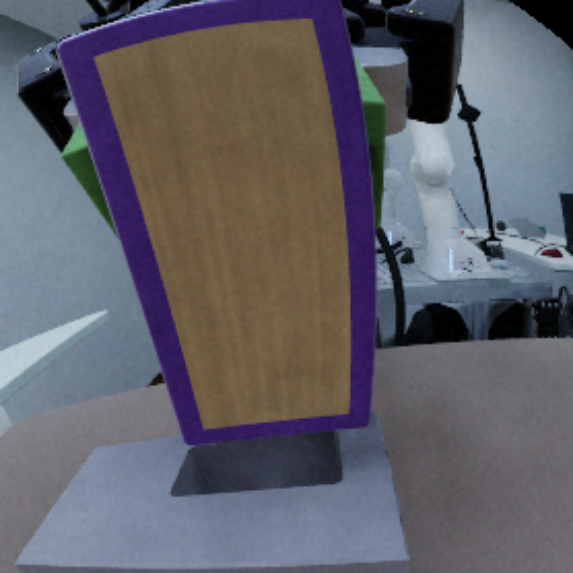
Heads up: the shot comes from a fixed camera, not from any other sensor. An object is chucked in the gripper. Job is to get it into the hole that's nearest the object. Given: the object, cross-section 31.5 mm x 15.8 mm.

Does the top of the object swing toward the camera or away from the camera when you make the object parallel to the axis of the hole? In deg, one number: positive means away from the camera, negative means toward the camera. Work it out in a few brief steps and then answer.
If it were straight, the object would be seen about 63° from end-on
It's seen about 52° from end-on
Its top leans 63 - 52 = 11° toward the camera, so its lower end points away from the camera
So: 11
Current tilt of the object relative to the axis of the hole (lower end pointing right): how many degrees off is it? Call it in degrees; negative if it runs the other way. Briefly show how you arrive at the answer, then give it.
Lower end at x=274, y=410
50 mm back along its center line: x=220, y=107
If it were straight, that would be at x=191, y=125
The difference has a component of 28.3 px right
At about 7.37 px/mm, that's 28.3 / 7.37 = 3.8 mm
Its top leans asin(3.8 / 50) = 4° that way, so its lower end points left
So: -4
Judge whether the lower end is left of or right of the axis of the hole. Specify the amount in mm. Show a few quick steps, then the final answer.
Lower end at x=274, y=410, hole at x=256, y=462
Gap along the axis ≈ 12.6 mm
Pushed straight in, it lands at x=285, y=467
Its miss has a component of 27.2 px right
Scale that way ≈ 4.99 px/mm
Offset = 27.2 / 4.99 = 5.5 mm
So: Right, 5.5 mm
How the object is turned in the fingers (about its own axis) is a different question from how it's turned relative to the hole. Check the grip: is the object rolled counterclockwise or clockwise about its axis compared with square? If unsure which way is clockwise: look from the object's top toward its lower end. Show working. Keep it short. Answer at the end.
Across its lower end, its midline runs from x=187, y=421 to x=360, y=402
Square in the fingers, that would run from x=189, y=413 to x=362, y=410
So it's rolled about 9° counterclockwise
So: Counterclockwise
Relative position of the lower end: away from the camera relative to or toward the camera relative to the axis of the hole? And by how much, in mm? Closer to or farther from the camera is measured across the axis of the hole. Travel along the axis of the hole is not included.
Toward, 4.2 mm
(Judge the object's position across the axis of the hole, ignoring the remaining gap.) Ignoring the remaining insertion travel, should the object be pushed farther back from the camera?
Yes.
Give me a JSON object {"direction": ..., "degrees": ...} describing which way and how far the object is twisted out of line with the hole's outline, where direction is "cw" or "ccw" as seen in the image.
{"direction": "ccw", "degrees": 8}
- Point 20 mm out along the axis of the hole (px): x=233, y=372
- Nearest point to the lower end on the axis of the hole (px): x=242, y=407
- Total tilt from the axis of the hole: 12°
